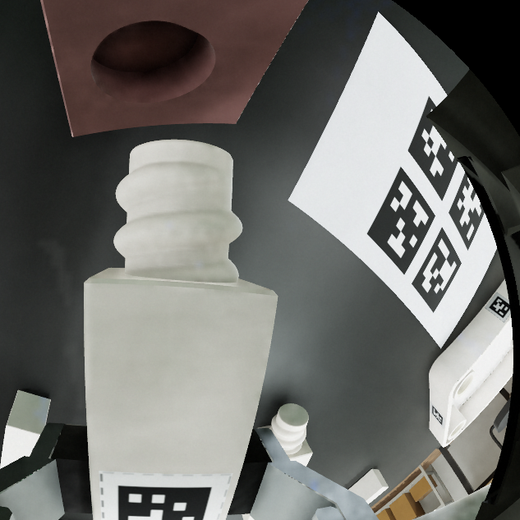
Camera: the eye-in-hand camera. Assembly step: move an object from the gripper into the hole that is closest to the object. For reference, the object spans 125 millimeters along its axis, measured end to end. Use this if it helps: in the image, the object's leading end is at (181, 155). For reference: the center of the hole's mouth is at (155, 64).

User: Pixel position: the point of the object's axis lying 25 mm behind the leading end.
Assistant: (175, 274)

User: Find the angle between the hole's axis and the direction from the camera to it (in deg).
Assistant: 41

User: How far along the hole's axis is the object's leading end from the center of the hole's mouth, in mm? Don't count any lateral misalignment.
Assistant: 21 mm

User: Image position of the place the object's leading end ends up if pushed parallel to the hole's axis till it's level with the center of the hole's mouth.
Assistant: (159, 88)

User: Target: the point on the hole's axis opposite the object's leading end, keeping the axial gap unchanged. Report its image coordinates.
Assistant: (180, 132)

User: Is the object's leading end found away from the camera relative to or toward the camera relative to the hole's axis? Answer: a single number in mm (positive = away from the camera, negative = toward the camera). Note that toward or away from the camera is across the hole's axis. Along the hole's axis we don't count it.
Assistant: 8

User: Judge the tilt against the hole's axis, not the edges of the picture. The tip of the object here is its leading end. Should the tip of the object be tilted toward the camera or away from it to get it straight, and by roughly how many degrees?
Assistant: Away from the camera, 12°

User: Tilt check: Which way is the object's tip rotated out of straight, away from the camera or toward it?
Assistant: The tip is rotated 12° toward the camera.

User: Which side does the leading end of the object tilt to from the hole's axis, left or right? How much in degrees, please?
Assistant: 17° right

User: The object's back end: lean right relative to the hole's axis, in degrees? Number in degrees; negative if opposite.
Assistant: -17
